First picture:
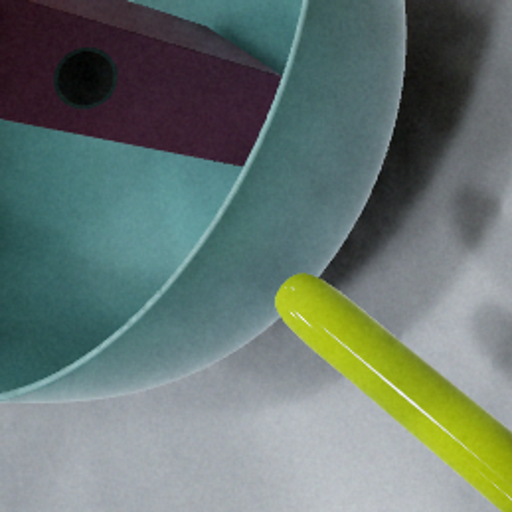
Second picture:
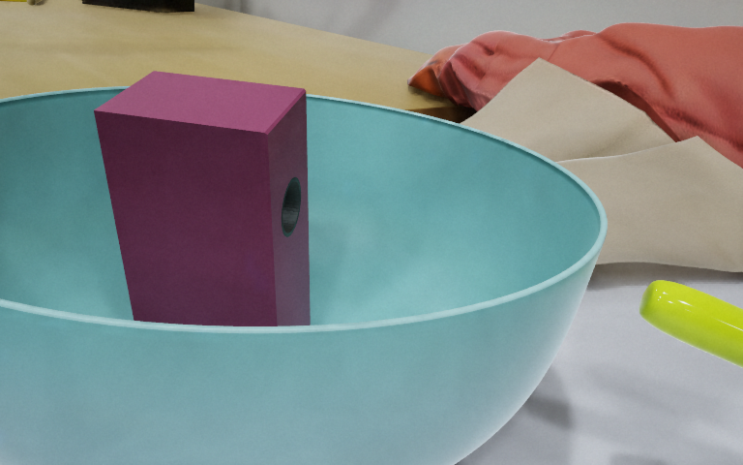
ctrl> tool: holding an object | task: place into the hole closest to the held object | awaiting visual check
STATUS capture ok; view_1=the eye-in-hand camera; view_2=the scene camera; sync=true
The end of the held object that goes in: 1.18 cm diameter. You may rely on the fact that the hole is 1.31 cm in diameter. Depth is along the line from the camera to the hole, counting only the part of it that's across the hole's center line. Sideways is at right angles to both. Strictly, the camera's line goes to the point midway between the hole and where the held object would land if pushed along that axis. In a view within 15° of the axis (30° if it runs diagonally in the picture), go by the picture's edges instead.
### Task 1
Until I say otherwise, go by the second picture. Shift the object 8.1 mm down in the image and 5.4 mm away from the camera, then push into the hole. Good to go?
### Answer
No. That move goes the wrong way. Swing the object's back end 15° up in the image and 3° toward the camera, pivoting on its leading end. Move the object 8.1 mm up in the image and 5.4 mm away from the camera. Then push it straight in.
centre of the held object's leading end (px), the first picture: (289, 289)
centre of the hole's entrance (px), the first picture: (86, 78)
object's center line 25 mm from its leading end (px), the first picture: (382, 366)
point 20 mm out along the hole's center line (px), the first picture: (126, 112)
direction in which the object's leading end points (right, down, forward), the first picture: [-0.76, -0.58, 0.30]
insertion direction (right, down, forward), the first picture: [-0.68, -0.50, 0.54]
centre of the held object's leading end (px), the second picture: (645, 296)
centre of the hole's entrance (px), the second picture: (291, 207)
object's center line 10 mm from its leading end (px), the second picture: (689, 315)
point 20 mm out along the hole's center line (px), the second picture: (369, 218)
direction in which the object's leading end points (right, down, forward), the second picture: [-0.91, -0.40, 0.13]
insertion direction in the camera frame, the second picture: [-0.97, -0.15, 0.18]
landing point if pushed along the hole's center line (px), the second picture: (280, 238)
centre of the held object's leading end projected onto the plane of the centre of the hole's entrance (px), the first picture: (90, 117)
